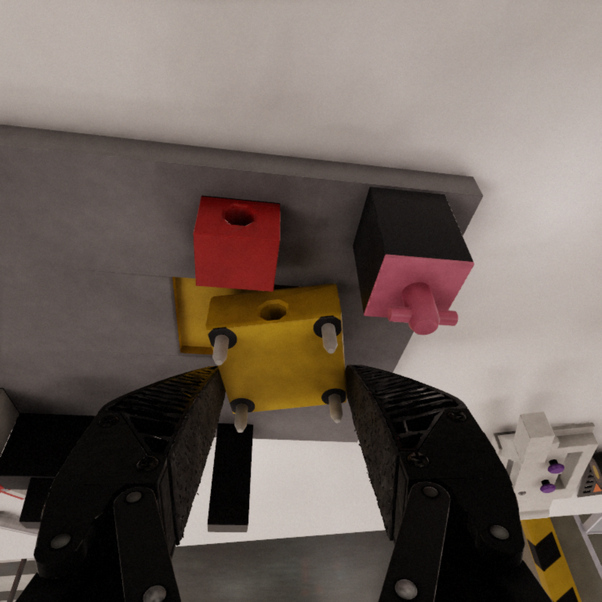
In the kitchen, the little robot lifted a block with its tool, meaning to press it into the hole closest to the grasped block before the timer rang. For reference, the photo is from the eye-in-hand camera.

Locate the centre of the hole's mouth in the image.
(235, 324)
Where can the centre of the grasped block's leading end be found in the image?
(281, 334)
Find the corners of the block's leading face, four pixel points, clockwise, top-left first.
(211, 295), (335, 281), (341, 368), (235, 379)
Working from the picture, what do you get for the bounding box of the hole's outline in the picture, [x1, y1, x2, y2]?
[169, 277, 302, 361]
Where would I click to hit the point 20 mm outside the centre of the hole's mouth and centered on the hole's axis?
(231, 365)
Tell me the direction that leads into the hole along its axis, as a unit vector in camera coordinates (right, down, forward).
[-0.03, -0.74, 0.68]
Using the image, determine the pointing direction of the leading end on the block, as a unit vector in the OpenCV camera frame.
[-0.04, -0.62, 0.79]
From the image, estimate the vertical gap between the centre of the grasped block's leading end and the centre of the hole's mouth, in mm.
5.4 mm
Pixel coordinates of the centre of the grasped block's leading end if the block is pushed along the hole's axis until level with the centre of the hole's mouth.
(281, 323)
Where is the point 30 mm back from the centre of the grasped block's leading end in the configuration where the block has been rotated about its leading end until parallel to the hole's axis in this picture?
(281, 401)
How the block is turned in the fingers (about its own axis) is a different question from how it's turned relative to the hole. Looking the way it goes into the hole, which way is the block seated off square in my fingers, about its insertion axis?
Counterclockwise
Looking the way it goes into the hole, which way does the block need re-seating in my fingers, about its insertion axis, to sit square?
Clockwise
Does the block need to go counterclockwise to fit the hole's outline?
No
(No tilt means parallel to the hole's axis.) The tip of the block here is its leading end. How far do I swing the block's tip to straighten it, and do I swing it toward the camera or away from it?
9°, toward the camera
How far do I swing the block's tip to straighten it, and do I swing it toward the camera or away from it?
9°, toward the camera
